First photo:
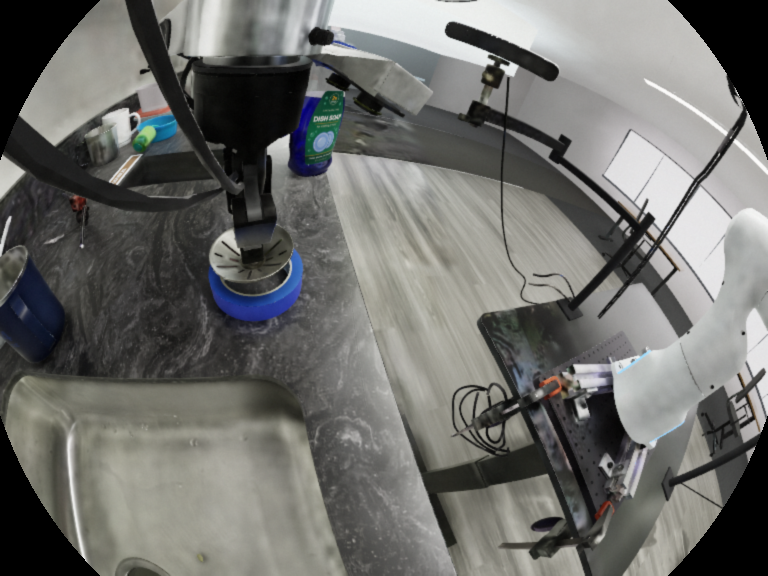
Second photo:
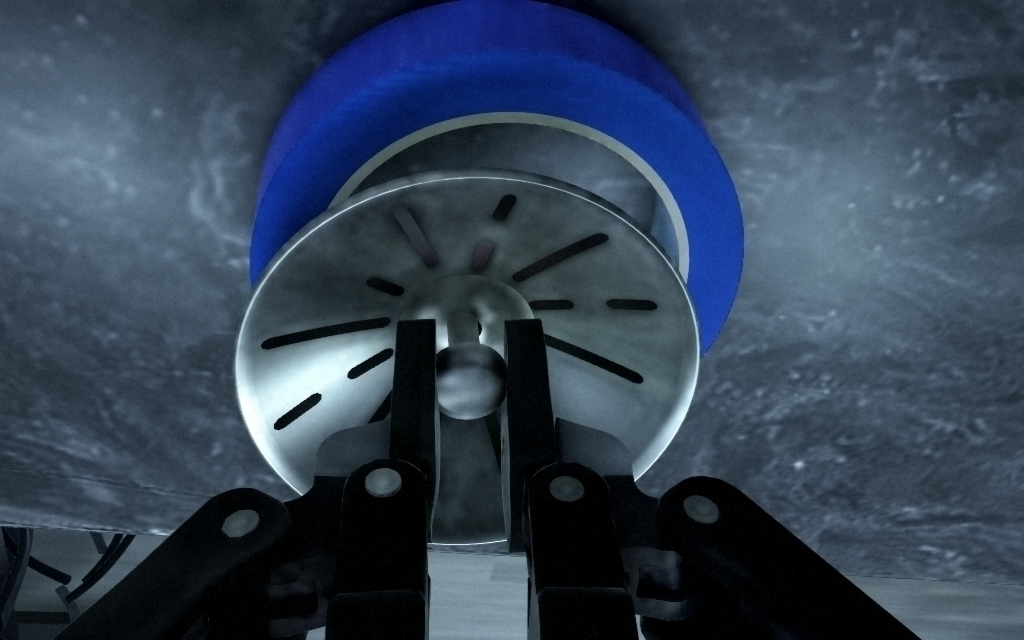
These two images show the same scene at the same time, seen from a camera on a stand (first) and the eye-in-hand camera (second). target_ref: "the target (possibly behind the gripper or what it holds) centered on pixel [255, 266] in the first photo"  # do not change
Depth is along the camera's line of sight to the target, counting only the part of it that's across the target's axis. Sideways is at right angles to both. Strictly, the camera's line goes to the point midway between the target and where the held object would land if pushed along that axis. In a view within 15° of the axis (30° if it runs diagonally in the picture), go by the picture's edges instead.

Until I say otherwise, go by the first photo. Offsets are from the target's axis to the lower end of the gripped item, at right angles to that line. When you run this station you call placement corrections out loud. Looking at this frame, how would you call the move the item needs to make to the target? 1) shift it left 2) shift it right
2

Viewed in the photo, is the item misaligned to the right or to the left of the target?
Left

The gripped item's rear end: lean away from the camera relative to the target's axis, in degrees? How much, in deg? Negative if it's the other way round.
-0.8

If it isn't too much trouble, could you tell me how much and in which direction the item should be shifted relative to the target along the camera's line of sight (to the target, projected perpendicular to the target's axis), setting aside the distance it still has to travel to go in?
9 mm away from the camera

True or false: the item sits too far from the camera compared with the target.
False

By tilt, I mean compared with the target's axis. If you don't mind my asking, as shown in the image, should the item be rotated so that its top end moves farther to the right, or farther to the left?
Its top end should move 3.8° farther to the right.

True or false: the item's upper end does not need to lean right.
false
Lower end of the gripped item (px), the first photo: [253, 260]
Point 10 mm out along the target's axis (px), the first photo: [254, 259]
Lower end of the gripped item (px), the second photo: [467, 328]
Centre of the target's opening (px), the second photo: [501, 285]
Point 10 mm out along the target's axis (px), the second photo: [505, 314]
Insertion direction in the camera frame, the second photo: [-0.09, -0.62, 0.78]
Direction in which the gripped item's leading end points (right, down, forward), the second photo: [-0.09, -0.56, 0.82]
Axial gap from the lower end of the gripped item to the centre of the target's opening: 17 mm
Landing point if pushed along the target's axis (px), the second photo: [462, 276]
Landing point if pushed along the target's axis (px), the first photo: [254, 272]
